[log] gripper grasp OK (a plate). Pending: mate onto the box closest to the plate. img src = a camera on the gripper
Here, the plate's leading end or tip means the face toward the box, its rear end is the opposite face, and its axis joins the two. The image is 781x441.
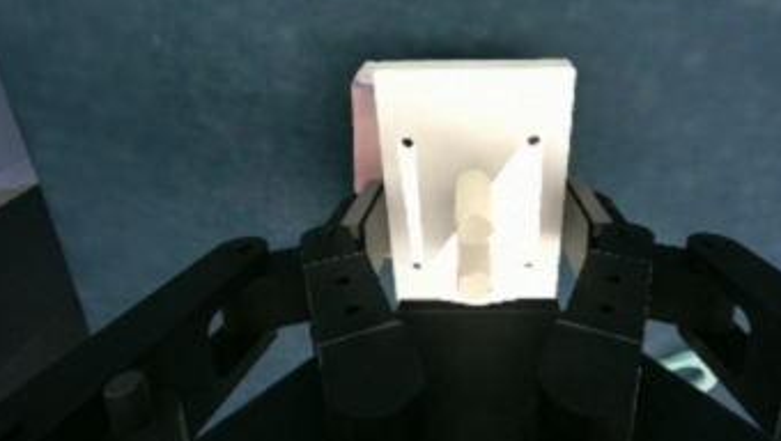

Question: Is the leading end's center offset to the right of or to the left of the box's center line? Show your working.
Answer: Leading end at (474, 194), box at (426, 185)
Gap along the axis ≈ 2.3 mm
Pushed straight on, it lands at (474, 191)
Its miss has a component of 48.4 px right
Scale that way ≈ 2.78 px/mm
Offset = 48.4 / 2.78 = 17.4 mm
So: right

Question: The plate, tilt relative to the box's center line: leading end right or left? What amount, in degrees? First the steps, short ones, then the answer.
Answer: Leading end at (474, 194)
30 mm back along its center line: (475, 250)
If it were straight, that would be at (475, 251)
The difference has a component of 0.8 px right
At about 3.4 px/mm, that's 0.8 / 3.4 = 0.2 mm
Its rear end leans asin(0.2 / 30) = 0° that way
So: 0 degrees

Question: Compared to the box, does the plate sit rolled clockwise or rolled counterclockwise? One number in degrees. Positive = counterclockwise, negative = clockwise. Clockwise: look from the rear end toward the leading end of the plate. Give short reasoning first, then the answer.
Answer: Across its leading end, its midline runs from (392, 195) to (558, 193)
Matched to the box, that would run from (391, 188) to (557, 200)
So it's rolled about 6° counterclockwise
So: +6

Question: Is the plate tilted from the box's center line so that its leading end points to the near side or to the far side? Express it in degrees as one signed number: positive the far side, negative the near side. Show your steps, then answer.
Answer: If it were straight, the plate would be seen about 34° from end-on
It's seen about 33° from end-on
Its rear end leans 34 - 33 = 1° to the near side, so its leading end points to the far side
So: +1

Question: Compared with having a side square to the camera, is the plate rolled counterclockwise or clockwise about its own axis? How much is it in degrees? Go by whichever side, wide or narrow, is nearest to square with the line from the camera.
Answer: 0 degrees

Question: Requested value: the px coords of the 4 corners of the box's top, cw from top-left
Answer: (350, 81), (512, 95), (489, 269), (356, 259)
